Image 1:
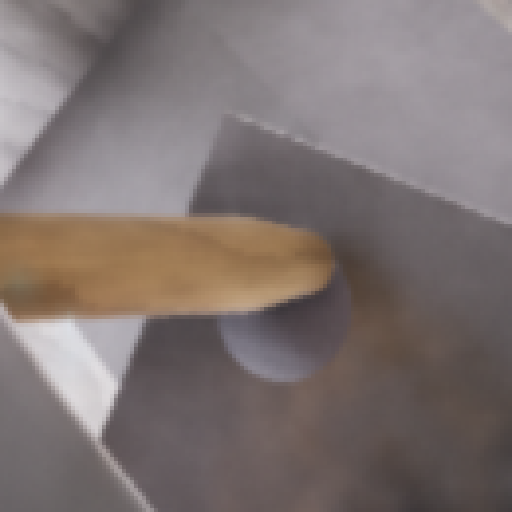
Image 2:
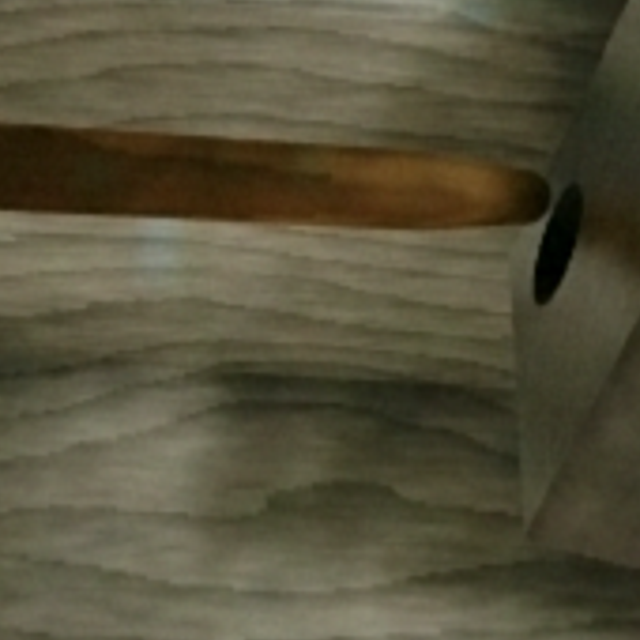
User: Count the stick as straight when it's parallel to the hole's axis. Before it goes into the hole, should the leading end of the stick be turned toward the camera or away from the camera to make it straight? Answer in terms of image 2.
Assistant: toward
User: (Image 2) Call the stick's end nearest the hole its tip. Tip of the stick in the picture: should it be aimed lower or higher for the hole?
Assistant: lower
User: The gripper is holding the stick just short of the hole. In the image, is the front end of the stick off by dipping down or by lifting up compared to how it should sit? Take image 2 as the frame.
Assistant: up
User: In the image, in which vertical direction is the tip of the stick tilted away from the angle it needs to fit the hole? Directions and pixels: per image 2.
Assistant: Up
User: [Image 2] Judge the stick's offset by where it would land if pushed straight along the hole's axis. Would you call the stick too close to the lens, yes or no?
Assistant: No
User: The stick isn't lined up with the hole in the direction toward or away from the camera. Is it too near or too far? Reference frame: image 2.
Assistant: Too far
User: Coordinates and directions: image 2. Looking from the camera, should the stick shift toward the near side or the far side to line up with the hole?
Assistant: Near side
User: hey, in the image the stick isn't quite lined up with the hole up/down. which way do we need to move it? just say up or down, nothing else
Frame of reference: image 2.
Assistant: down
